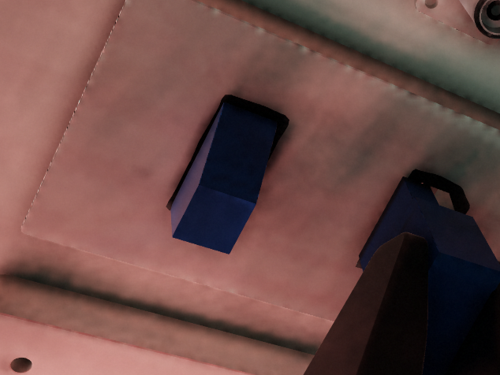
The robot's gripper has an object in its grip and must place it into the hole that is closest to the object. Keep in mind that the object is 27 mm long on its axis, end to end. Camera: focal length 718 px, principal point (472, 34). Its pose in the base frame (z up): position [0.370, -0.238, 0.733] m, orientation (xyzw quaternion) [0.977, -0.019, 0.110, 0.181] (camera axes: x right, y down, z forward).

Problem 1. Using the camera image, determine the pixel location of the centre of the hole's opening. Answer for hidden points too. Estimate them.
(418, 229)

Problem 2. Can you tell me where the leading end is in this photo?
(401, 223)

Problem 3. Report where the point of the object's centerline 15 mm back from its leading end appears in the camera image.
(420, 272)

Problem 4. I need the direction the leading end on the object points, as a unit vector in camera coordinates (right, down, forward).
[-0.30, -0.30, 0.90]

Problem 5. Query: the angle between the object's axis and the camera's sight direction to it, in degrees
35

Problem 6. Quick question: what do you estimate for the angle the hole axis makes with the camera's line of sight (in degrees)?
37

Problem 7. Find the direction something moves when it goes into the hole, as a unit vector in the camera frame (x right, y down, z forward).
[-0.22, -0.35, 0.91]

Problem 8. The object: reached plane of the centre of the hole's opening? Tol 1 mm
Yes

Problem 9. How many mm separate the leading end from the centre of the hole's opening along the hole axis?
1.0 mm

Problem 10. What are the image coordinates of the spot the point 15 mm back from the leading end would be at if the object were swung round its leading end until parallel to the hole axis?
(413, 276)

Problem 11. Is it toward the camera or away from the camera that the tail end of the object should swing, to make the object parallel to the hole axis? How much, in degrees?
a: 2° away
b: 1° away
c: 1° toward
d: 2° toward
a

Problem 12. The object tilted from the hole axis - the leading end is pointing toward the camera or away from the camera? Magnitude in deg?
2° away

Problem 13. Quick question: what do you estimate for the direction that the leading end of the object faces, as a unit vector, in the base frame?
[-0.08, -0.04, -1.00]

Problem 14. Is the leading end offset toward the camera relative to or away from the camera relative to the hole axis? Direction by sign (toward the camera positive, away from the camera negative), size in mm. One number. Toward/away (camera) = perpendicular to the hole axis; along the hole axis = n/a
3.0

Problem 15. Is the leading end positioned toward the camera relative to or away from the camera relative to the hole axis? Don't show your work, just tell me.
Toward

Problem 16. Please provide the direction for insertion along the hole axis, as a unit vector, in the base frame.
[0.00, 0.00, -1.00]

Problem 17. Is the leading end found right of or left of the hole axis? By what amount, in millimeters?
2.8 mm left

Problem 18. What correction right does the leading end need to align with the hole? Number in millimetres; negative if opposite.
2.8

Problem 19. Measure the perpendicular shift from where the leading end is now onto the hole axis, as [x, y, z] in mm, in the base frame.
[3.3, -2.5, 0.0]

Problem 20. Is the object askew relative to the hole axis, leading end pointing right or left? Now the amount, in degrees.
5° left

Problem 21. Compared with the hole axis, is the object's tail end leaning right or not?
Yes
